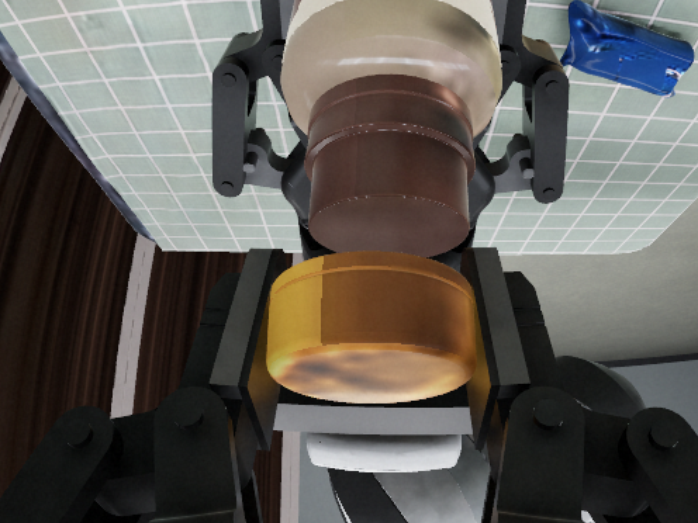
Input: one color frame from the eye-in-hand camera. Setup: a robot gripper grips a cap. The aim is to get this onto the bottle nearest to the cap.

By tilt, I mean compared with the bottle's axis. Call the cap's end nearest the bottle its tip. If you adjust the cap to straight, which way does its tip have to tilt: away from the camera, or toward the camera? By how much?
Toward the camera, 8 degrees
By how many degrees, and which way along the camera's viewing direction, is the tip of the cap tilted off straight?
8° away from the camera
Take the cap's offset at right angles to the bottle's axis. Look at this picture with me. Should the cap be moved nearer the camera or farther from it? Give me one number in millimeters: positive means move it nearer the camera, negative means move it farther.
-2.9 mm
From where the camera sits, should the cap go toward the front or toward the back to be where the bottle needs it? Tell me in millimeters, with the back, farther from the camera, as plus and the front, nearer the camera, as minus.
+2.9 mm
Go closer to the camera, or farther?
Farther.
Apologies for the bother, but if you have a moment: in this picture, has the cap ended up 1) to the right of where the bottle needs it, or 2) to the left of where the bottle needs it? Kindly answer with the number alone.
2
